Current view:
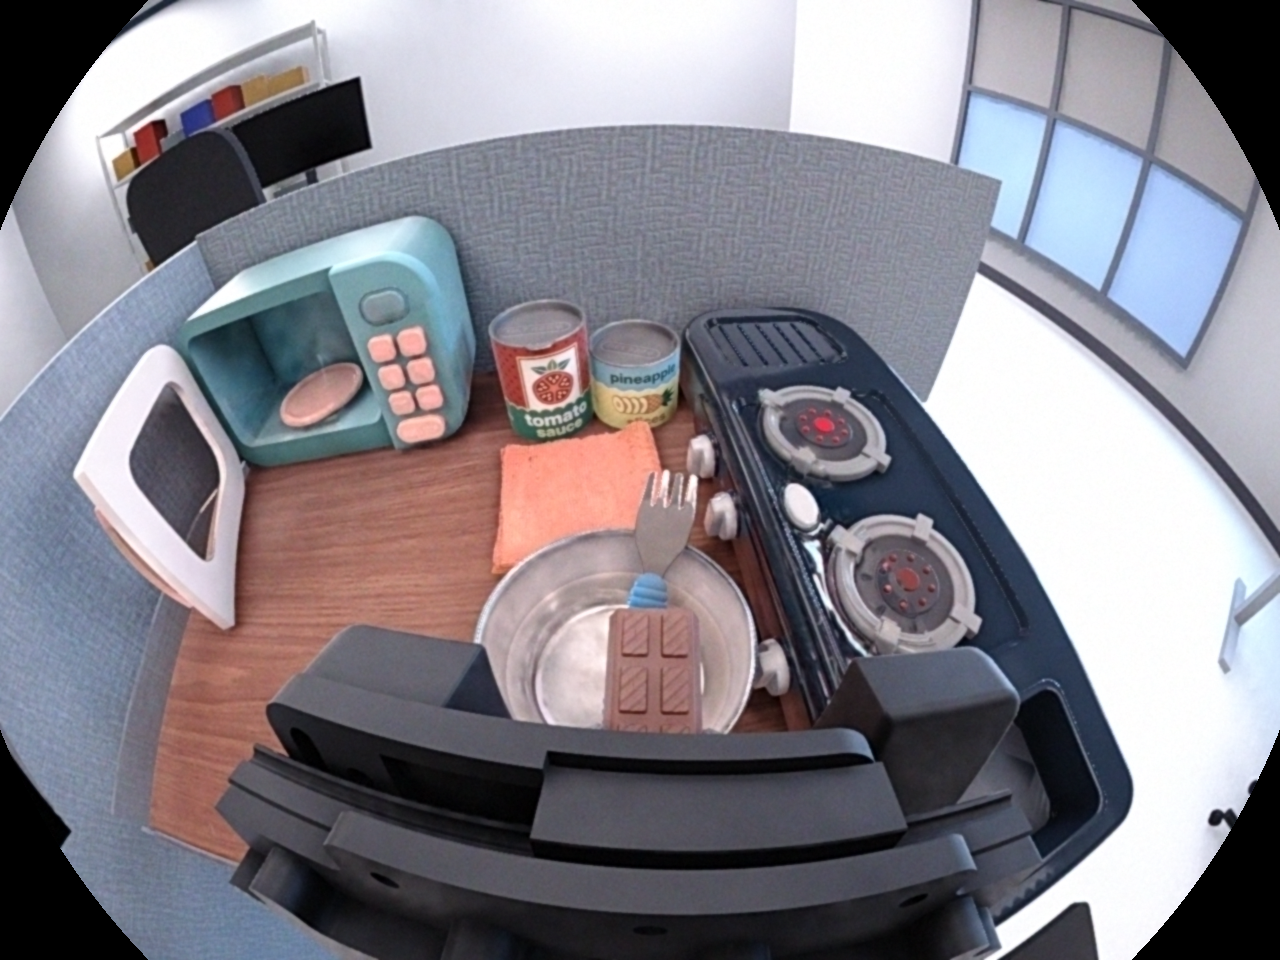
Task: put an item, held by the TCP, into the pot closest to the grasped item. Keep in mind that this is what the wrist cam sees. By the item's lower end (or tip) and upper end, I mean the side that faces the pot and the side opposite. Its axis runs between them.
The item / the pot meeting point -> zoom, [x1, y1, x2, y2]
[340, 280, 1020, 960]
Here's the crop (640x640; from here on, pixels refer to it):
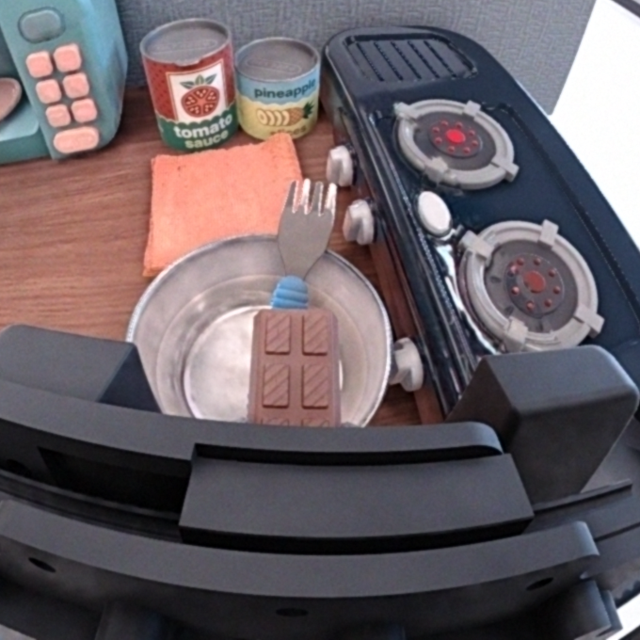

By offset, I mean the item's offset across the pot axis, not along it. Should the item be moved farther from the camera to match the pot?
Yes

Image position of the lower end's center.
(294, 394)

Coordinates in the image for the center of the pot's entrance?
(256, 340)

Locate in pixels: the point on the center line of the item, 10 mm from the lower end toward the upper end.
(295, 387)

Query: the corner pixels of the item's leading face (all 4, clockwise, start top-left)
(253, 315), (337, 317), (341, 480), (243, 478)

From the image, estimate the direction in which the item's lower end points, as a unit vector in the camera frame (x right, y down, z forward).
[-0.01, 0.67, 0.74]

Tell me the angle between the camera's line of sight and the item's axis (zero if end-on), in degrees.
15.9 degrees

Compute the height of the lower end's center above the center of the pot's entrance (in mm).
13.2 mm

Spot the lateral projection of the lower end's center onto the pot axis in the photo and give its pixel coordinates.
(254, 328)
